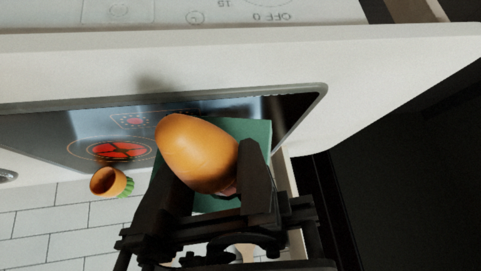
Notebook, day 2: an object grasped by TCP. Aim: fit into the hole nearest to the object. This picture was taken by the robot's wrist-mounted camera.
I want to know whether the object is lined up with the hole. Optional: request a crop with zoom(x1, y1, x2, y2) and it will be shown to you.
zoom(140, 100, 290, 250)
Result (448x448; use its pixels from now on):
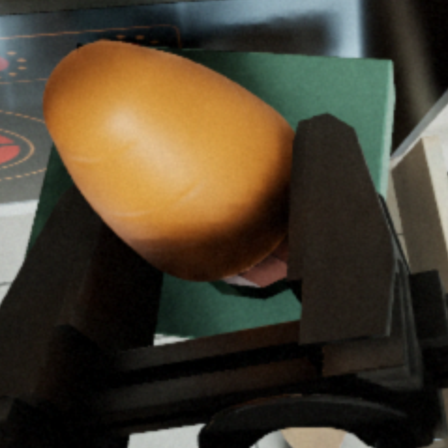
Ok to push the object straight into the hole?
No. Tilt the object's tail end 8.8° to the right and 8.3° toward the bottom of the picture, pivoting on its leading end. Then push it straight in.
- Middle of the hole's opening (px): (255, 213)
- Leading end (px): (258, 214)
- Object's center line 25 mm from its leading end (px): (210, 177)
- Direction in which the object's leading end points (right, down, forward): [0.31, 0.43, 0.85]
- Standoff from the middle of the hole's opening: 3.1 mm
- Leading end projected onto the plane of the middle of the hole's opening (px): (261, 217)
